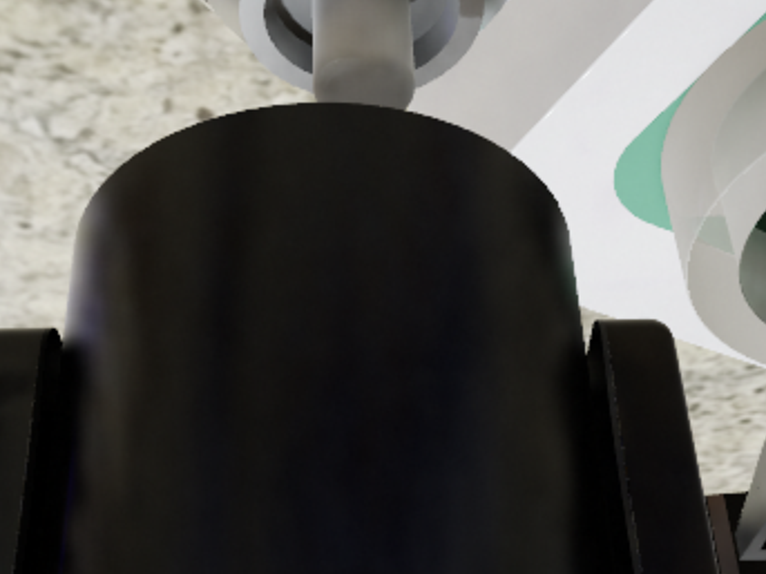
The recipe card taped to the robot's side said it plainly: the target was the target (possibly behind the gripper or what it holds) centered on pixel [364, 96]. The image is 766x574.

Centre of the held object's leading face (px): (322, 268)
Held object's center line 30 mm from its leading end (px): (323, 531)
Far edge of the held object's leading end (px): (328, 399)
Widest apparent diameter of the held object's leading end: 497 px
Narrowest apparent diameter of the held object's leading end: 298 px
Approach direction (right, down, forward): [0.00, -0.78, 0.62]
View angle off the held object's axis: 53°
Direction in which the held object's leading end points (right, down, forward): [0.00, -0.79, 0.61]
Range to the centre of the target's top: 17.1 cm
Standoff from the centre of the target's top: 26.7 mm
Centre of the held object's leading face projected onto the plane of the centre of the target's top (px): (319, 85)
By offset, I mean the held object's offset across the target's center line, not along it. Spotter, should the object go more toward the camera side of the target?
No
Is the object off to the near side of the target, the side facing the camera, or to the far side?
near
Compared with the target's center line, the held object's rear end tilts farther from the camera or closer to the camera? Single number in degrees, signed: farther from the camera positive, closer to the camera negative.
1
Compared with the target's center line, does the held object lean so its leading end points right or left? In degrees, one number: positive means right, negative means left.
0
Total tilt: 1°
